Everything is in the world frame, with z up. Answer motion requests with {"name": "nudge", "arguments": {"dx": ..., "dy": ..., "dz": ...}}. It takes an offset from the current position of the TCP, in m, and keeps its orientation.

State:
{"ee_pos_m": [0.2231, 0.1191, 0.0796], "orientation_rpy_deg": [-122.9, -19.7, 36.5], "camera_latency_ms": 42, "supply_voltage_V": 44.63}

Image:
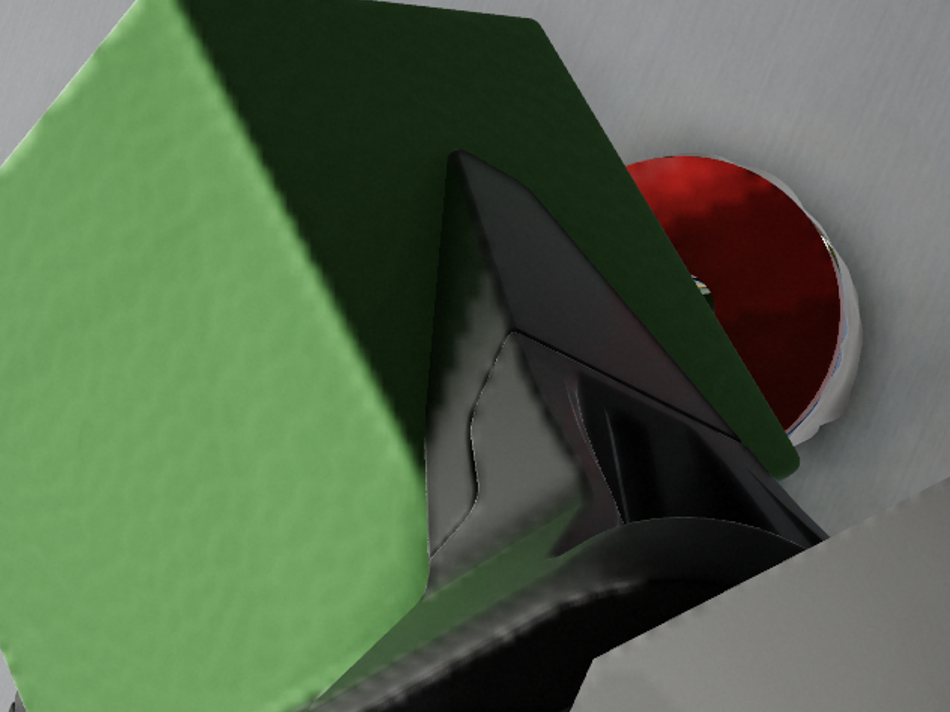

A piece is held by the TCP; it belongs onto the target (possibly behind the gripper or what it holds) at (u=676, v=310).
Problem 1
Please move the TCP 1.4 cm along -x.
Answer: {"name": "nudge", "arguments": {"dx": -0.0140, "dy": 0.0000, "dz": 0.0000}}
